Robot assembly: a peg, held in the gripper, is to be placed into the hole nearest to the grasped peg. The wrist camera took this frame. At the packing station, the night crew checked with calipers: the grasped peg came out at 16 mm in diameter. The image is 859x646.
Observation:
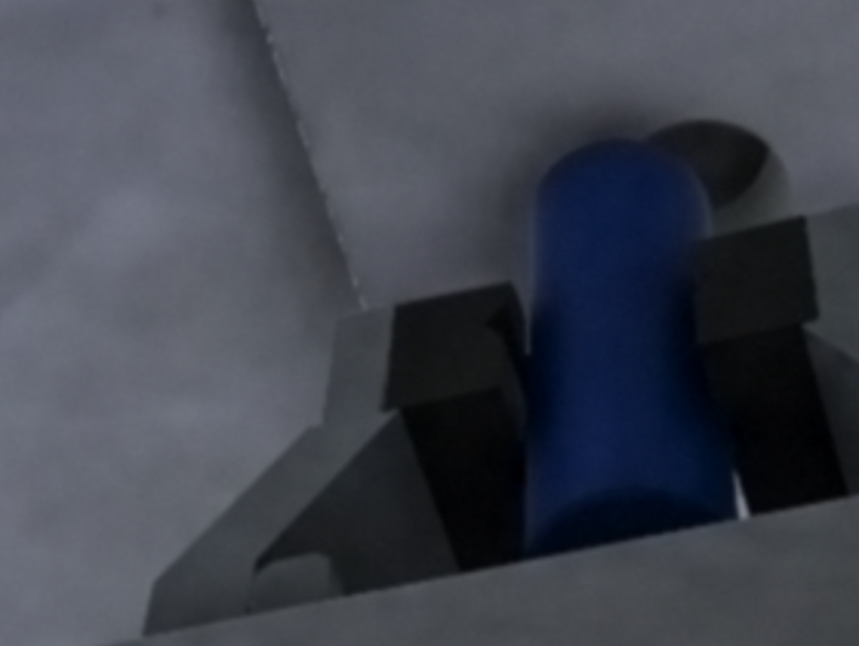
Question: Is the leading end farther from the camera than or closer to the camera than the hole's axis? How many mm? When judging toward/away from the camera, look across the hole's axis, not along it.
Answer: 3.4 mm closer
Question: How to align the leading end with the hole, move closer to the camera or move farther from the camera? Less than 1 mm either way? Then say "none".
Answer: Farther
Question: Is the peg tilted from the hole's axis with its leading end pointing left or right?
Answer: Right
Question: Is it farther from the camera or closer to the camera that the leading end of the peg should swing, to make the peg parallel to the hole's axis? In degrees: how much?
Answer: 5° farther
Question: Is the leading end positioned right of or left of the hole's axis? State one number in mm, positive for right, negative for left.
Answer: -7.2
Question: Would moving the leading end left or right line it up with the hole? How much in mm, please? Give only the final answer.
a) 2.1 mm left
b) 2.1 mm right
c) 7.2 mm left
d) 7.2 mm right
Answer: d
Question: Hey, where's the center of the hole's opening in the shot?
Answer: (699, 204)
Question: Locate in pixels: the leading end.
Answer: (620, 212)
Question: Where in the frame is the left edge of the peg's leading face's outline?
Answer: (532, 226)
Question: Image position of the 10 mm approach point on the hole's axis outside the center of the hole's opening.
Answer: (712, 255)
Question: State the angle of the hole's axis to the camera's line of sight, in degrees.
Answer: 28
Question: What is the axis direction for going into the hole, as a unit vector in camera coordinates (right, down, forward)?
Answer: [-0.02, -0.39, 0.92]
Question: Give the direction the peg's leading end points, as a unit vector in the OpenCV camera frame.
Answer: [0.05, -0.48, 0.87]
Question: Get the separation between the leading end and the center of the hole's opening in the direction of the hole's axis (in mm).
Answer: 4.8
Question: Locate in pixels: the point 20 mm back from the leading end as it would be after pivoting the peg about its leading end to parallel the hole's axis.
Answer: (640, 323)
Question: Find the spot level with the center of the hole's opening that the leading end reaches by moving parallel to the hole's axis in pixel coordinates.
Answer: (615, 188)
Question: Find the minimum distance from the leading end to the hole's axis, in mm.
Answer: 7.9
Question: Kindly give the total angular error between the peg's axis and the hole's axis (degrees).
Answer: 7
